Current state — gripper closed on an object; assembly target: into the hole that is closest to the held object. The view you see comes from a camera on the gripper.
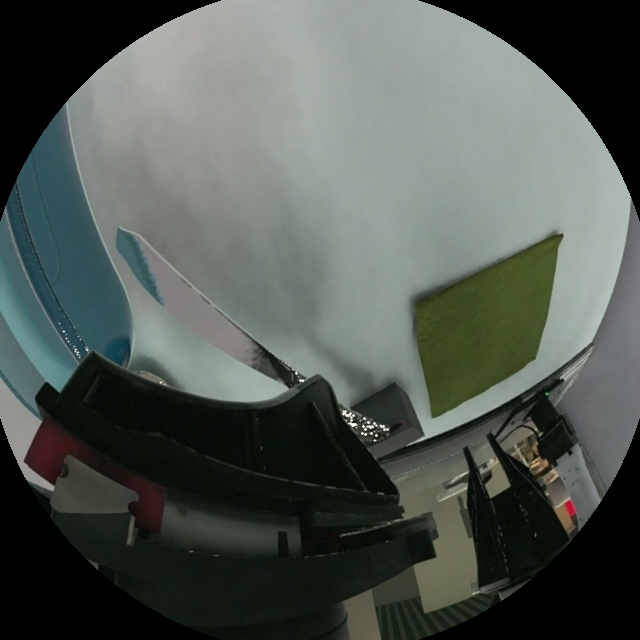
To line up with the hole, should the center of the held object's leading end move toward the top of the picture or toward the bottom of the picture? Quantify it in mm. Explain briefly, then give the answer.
Leading end at (384, 437), hole at (389, 430)
Gap along the axis ≈ 0.8 mm
Pushed straight in, it lands at (384, 438)
Its miss has a component of 8.6 px toward the bottom of the picture
Scale that way ≈ 1.15 px/mm
Offset = 8.6 / 1.15 = 7.5 mm
Answer: 7.5 mm up

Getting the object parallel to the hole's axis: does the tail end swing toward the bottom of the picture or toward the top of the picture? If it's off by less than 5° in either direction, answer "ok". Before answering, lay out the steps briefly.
Leading end at (384, 437)
50 mm back along its center line: (350, 419)
If it were straight, that would be at (352, 420)
The difference has a component of 0.3 px toward the top of the picture
At about 1.4 px/mm, that's 0.3 / 1.4 = 0.2 mm
Its tail end leans asin(0.2 / 50) = 0° that way
Answer: ok

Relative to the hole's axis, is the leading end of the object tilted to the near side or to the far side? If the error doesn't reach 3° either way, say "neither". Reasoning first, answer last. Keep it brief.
If it were straight, the object would be seen about 31° from end-on
It's seen about 33° from end-on
Its tail end leans 33 - 31 = 2° to the far side, so its leading end points to the near side
Answer: neither
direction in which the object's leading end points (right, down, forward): [0.66, 0.61, 0.44]
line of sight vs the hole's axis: 31°
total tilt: 2°
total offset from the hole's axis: 7.5 mm
